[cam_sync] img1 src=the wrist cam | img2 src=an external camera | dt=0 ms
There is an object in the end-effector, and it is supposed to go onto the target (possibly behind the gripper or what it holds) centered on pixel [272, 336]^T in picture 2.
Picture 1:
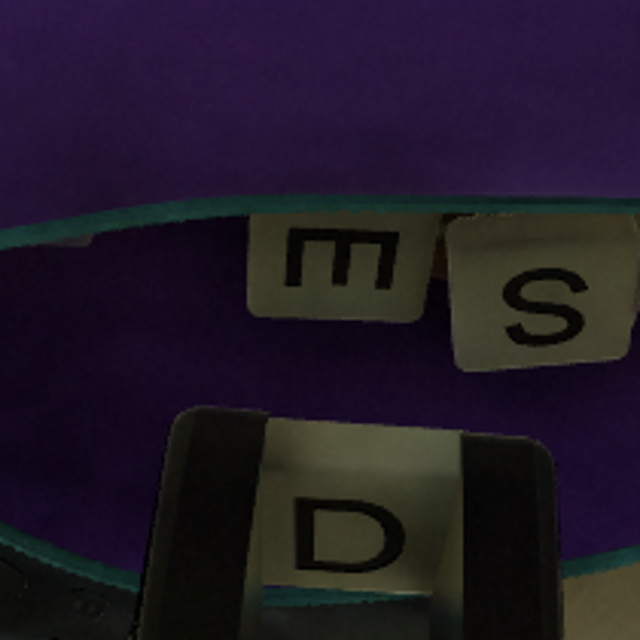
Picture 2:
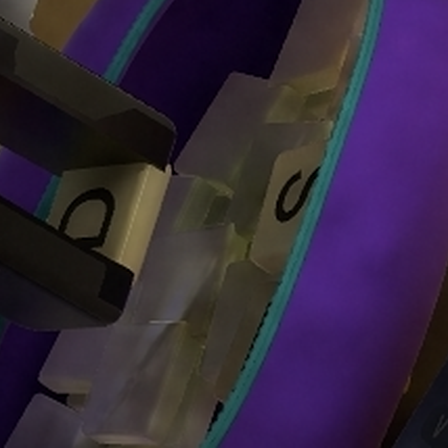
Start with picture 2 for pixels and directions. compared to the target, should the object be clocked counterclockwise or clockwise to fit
clockwise

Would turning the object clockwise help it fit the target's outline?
Yes.

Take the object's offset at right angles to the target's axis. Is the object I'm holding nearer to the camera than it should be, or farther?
It's farther than it should be.

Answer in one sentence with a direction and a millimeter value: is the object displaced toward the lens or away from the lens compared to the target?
It is displaced 1.5 mm away from the lens.

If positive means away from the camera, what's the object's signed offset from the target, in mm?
+1.5 mm

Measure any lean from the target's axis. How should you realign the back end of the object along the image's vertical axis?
Tilt it up

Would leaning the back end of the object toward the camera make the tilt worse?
Yes

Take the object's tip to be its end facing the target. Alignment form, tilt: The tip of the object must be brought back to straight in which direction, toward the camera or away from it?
The tip must be brought back 4° toward the camera.

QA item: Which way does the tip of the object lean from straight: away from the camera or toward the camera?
The tip leans 4° away from the camera.
